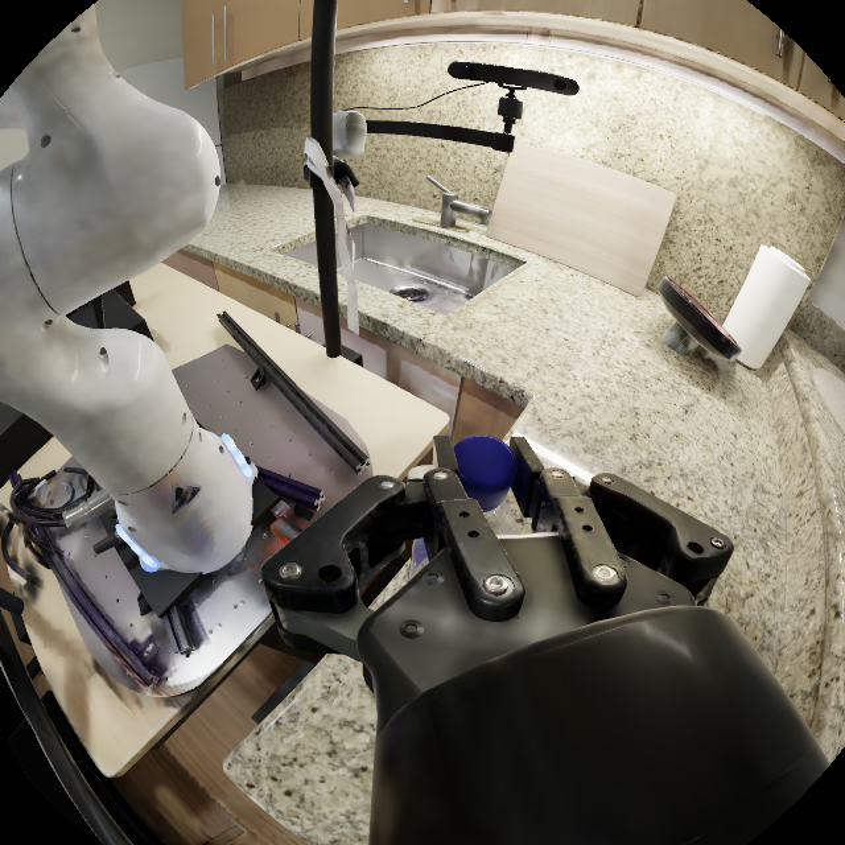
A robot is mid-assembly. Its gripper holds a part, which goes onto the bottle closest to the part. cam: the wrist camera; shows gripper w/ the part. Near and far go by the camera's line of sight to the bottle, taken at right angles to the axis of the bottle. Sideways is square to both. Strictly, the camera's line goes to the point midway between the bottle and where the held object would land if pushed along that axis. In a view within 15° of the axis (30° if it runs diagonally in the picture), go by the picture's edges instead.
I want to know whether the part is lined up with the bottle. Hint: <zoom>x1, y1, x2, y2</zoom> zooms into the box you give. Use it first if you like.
<zoom>380, 420, 520, 560</zoom>
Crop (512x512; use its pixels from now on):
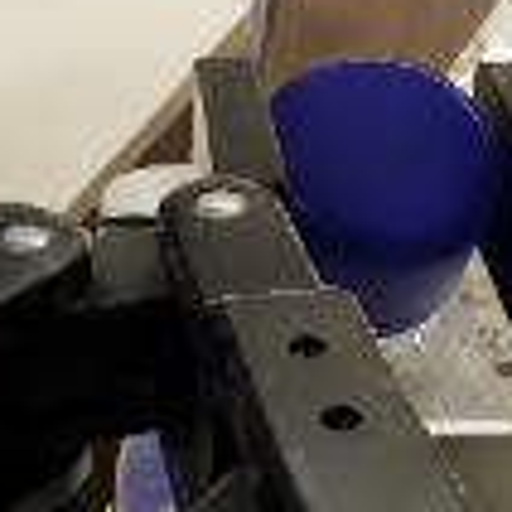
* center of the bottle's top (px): (391, 304)
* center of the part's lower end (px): (353, 238)
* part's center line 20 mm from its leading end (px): (379, 153)
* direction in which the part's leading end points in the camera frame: [-0.03, 0.64, 0.77]
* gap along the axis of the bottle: 16.7 mm
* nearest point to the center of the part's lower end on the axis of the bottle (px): (416, 242)
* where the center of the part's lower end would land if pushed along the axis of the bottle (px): (332, 301)
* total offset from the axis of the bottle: 8.4 mm
